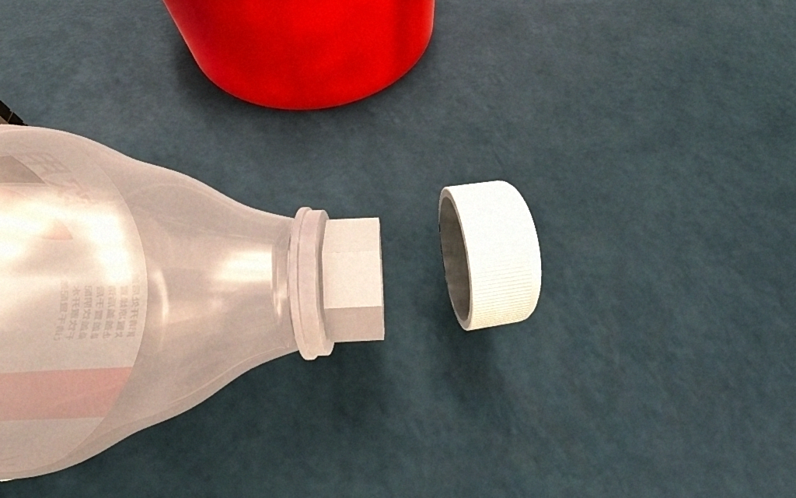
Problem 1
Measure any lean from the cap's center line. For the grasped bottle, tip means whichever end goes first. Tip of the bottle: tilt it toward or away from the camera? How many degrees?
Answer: Away, 2°
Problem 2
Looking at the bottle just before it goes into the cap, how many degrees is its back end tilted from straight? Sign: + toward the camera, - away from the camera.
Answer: -2°
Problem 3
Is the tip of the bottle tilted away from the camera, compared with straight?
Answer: No
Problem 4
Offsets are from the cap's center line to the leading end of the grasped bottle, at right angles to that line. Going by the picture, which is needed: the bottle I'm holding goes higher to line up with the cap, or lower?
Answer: higher
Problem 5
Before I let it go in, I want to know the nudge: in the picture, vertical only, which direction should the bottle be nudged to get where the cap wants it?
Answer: Up
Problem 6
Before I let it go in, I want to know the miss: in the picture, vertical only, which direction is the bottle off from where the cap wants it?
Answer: Down
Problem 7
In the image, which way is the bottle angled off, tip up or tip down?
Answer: Tip down
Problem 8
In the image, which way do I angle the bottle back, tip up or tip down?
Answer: Tip up
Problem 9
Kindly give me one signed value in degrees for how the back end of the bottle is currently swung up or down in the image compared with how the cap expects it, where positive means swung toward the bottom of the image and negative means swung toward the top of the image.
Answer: -6°
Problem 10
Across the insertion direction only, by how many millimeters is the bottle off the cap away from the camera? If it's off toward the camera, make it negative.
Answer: -3 mm
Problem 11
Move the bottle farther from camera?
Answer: Yes
